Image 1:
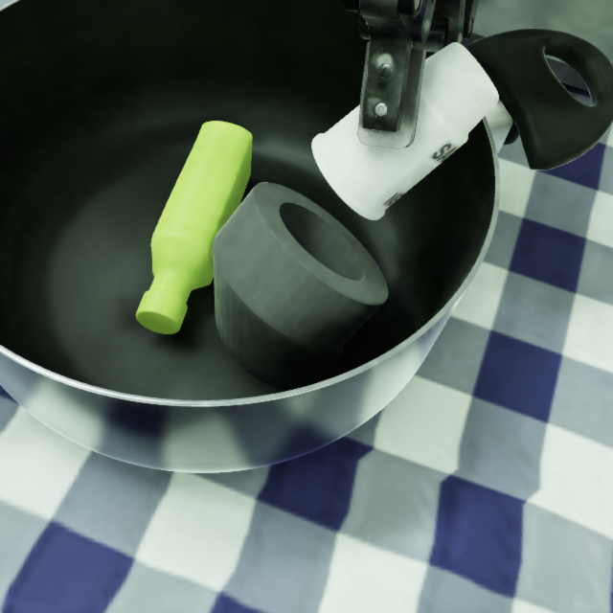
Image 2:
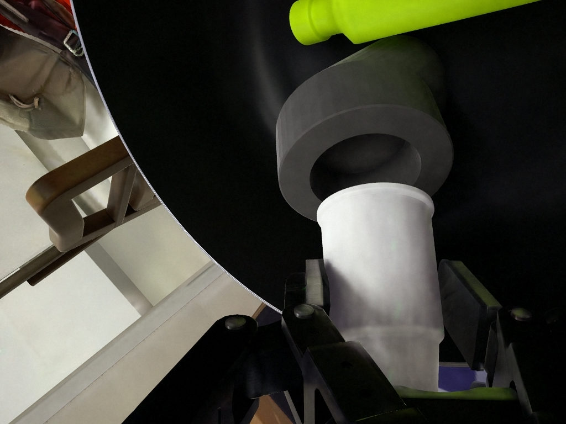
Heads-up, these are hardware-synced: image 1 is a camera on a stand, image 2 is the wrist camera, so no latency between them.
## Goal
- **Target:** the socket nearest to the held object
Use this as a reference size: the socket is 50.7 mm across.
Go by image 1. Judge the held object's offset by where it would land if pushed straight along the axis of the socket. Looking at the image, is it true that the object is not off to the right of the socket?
Yes

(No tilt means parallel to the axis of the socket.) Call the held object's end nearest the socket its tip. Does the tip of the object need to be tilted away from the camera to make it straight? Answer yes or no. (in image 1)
no

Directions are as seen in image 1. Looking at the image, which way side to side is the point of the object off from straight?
Left

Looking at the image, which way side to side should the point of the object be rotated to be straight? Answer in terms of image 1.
Right
